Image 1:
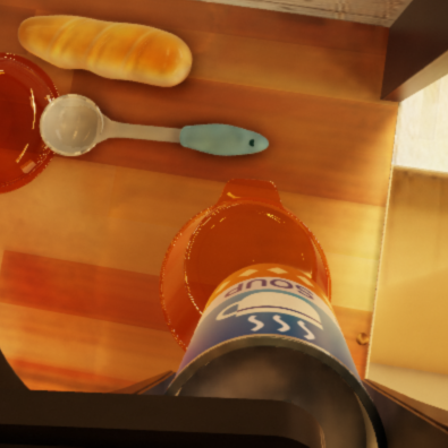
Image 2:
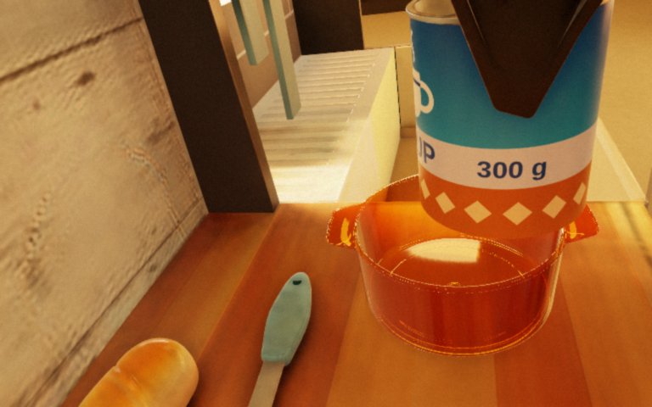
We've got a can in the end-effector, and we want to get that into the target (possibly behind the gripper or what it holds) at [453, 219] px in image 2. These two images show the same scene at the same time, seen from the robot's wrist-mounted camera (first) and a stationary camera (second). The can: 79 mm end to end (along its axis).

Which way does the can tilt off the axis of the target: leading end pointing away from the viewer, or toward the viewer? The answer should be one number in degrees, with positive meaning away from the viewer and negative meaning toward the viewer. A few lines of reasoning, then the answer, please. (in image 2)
If it were straight, the can would be seen about 58° from end-on
It's seen about 59° from end-on
Its tail end leans 59 - 58 = 1° away from the viewer, so its leading end points toward the viewer
Answer: -1
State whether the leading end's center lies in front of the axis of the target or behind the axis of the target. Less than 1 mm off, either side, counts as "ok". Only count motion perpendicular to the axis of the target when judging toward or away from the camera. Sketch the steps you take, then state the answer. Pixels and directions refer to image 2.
Image 2: leading end at (498, 194), target at (453, 219)
Image 1: leading end at (268, 333), target at (244, 287)
Let g be the gap along the axis, d the offset away from image 2's camera, and s the offset to the right in image 2
s ≈ 17.8 mm
In image 2 it looks 10.3 mm out along the axis: 0.82 g + 0.57 d - 0.03 s = 10.3
In image 1 it looks 16.9 mm across the axis (right is positive): 1.0 d + 0.09 s = 16.9
Solving: g = 2.6 mm, d = 15.3 mm
Answer: behind
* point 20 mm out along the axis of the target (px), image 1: (240, 302)
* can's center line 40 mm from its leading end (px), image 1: (267, 381)
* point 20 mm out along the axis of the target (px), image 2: (452, 176)
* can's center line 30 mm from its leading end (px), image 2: (501, 128)
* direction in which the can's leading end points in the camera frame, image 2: [0.15, 0.85, 0.50]
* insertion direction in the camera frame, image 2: [0.15, 0.84, 0.52]
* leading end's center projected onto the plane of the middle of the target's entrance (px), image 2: (498, 199)
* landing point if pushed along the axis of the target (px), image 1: (268, 330)
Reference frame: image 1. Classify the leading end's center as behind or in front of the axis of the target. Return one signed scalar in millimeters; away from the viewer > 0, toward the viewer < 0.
18.2
